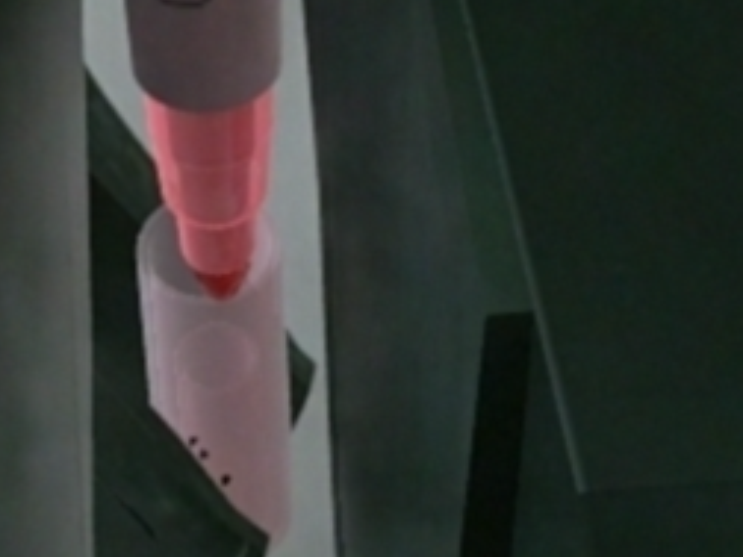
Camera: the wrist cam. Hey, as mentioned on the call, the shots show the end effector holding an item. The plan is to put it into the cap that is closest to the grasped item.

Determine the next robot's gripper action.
Move the item 0.78 cm away from the camera. Then push it straight in.
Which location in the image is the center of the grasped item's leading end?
(220, 297)
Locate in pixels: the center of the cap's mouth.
(209, 245)
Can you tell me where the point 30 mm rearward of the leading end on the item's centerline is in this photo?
(203, 25)
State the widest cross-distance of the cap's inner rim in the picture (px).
123 px
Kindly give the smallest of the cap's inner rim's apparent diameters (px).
98 px
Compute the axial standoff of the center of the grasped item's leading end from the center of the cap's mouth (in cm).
0.29 cm
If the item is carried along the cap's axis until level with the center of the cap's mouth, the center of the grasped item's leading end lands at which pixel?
(222, 319)
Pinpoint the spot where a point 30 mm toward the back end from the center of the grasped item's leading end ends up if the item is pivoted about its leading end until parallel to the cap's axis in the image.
(203, 30)
